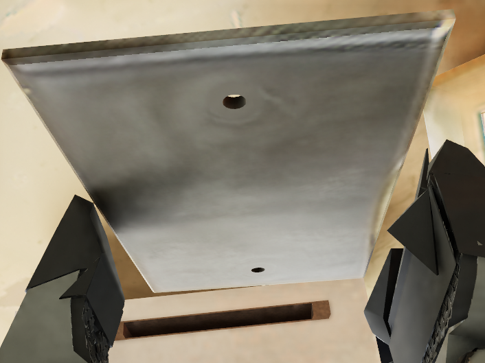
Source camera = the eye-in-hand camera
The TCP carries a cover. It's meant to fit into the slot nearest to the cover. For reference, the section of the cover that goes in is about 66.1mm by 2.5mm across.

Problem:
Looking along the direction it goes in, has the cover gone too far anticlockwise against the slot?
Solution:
No
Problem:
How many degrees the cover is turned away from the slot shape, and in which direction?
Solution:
2° clockwise
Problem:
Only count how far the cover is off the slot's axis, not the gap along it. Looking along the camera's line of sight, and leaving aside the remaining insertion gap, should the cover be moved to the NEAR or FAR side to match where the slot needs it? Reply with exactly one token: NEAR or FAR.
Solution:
FAR
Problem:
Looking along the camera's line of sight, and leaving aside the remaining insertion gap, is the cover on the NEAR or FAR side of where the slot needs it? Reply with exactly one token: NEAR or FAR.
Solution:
NEAR
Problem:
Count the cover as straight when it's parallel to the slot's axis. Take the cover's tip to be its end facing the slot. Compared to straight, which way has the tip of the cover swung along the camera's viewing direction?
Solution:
Away from the camera
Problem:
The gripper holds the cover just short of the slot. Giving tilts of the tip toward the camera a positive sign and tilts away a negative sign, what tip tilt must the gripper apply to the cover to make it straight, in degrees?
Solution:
+7°
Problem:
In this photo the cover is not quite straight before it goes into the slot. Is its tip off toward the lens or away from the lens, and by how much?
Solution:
Away from the lens, 7°
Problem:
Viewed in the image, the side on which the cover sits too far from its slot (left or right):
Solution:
Right
